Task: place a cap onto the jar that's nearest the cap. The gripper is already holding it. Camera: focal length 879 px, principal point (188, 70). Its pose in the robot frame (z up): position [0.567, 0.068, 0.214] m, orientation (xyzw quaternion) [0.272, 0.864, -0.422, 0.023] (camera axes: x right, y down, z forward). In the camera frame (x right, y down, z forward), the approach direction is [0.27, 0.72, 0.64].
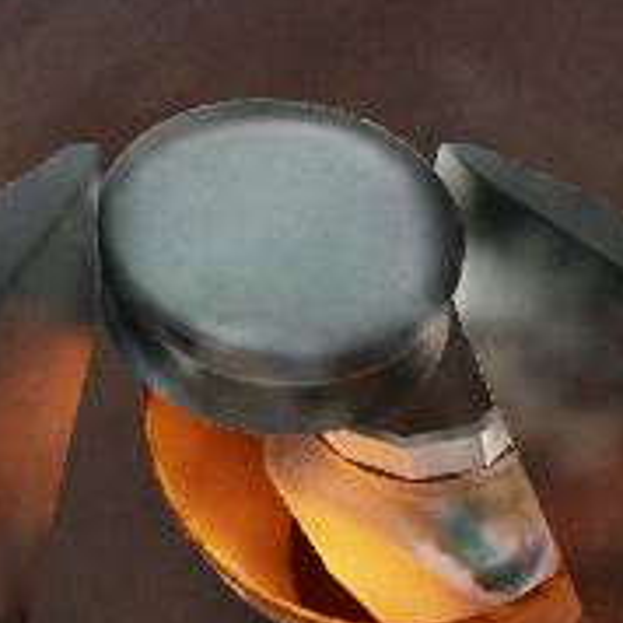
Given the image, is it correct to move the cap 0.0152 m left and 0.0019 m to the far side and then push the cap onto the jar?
Not yet. That move goes the wrong way. Tilt the cap's rear end 17 degrees left and 6 degrees to the near side, pivoting on its lower end. Move the cap 0.0152 m right and 0.0019 m to the far side. Then guide it straight on.

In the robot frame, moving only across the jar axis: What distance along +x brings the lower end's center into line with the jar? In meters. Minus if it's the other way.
-0.0149

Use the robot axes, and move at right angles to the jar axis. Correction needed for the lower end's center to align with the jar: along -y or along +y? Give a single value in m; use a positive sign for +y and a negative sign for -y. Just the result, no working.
0.0038

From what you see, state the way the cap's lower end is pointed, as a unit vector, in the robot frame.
[0.31, -0.01, -0.95]

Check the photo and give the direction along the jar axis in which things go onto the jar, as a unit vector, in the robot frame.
[0.00, 0.00, -1.00]

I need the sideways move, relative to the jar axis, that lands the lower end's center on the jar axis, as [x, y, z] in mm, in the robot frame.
[-14.9, 3.8, 0.0]
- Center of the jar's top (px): (405, 316)
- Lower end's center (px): (271, 281)
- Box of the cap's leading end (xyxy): [98, 168, 448, 439]
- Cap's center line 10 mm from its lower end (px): (277, 221)
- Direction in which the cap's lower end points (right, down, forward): [-0.01, 0.83, 0.56]
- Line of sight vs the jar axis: 32 degrees
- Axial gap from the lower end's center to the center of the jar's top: 0.0179 m
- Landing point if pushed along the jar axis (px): (299, 356)
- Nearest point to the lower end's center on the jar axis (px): (389, 237)
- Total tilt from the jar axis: 18 degrees
